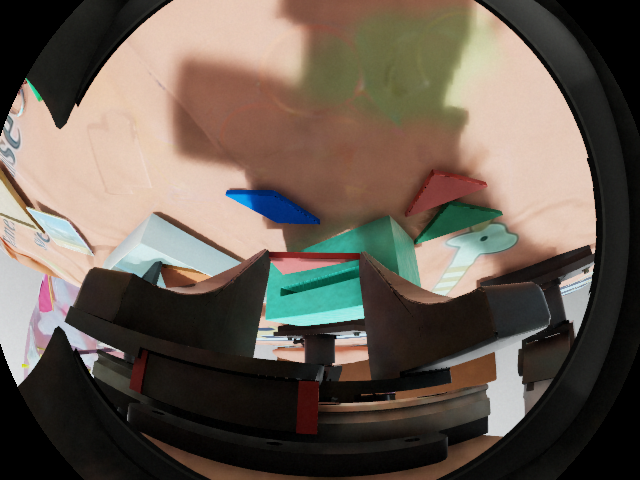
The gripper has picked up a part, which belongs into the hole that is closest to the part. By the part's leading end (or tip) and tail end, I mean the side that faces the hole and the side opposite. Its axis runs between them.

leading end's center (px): (315, 265)
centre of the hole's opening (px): (317, 282)
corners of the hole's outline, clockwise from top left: (280, 287), (366, 263), (367, 275), (280, 296)
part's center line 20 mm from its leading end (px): (295, 261)
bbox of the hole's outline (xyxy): [280, 263, 367, 296]
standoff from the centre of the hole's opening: 8.0 mm
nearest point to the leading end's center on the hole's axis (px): (310, 280)
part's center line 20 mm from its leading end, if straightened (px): (296, 257)
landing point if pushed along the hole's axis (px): (322, 268)
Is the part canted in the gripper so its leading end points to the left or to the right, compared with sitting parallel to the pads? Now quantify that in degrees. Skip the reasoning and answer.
45 degrees right
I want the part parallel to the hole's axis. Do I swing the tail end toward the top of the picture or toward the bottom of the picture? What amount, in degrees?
7 degrees up
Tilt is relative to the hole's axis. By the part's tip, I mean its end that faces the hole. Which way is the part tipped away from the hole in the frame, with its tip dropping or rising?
rising
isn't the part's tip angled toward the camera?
yes
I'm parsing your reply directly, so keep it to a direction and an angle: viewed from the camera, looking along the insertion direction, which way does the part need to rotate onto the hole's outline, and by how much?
counterclockwise 7°
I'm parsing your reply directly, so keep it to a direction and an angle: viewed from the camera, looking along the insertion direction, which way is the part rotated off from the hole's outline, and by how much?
clockwise 7°
